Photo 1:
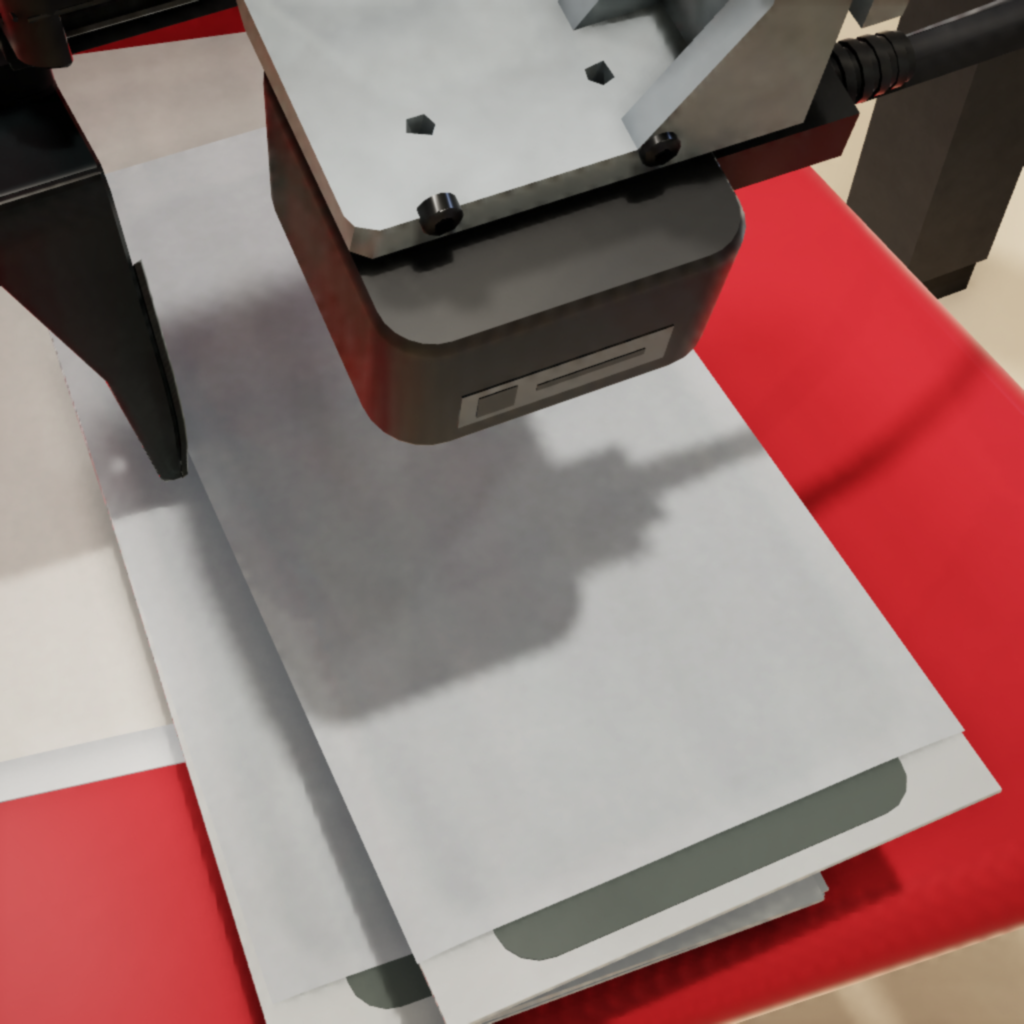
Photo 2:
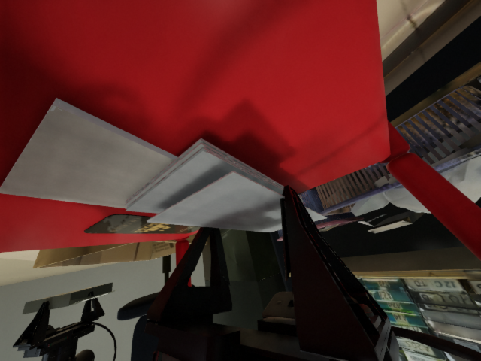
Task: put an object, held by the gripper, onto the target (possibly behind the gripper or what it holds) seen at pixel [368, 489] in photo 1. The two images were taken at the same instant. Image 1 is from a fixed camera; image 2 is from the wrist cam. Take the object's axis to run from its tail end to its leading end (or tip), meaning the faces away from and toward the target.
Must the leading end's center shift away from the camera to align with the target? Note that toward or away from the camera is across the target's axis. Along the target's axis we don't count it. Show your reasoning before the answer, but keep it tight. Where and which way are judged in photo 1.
Photo 1: leading end at [471, 448], target at [368, 489]
Photo 2: leading end at [262, 218], target at [241, 205]
Let g be the gap along the axis, d the offset away from photo 1's camera, and s the offset to the right in photo 1
s ≈ 16.7 mm
In photo 1 it looks 6.6 mm out along the axis: 0.59 g + 0.8 d - 0.04 s = 6.6
In photo 2 it looks 16.8 mm out along the axis: 0.96 g - 0.28 d - 0.06 s = 16.8
Solving: g = 17.4 mm, d = -3.8 mm
Answer: Yes
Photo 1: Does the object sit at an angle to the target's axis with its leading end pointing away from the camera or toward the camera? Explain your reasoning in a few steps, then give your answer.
If it were straight, the object would be seen about 38° from end-on
It's seen about 40° from end-on
Its tail end leans 40 - 38 = 2° away from the camera, so its leading end points toward the camera
Answer: Toward
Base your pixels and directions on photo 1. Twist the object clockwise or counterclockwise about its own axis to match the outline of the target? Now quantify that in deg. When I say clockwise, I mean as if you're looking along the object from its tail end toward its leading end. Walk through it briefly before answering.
Across its leading end, its midline runs from [225, 534] to [699, 367]
Matched to the target, that would run from [222, 526] to [704, 374]
So it's rolled about 3° counterclockwise
Answer: Clockwise, 3°
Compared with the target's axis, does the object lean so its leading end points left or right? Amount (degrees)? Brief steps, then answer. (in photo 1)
Leading end at [471, 448]
10 mm back along its center line: [469, 406]
If it were straight, that would be at [473, 408]
The difference has a component of 4.8 px left
At about 6.39 px/mm, that's 4.8 / 6.39 = 0.8 mm
Its tail end leans asin(0.8 / 10) = 5° that way, so its leading end points right
Answer: Right, 5°
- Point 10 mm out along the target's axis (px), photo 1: [368, 453]
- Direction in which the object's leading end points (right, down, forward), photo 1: [0.01, 0.62, 0.78]
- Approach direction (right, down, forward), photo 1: [-0.06, 0.58, 0.81]
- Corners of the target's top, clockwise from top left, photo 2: [124, 211], [203, 151], [303, 202], [252, 221]
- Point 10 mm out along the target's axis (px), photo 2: [243, 215]
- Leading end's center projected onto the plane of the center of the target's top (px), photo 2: [257, 201]
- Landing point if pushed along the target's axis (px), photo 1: [466, 511]
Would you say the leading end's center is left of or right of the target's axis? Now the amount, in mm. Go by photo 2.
Right, 17.1 mm
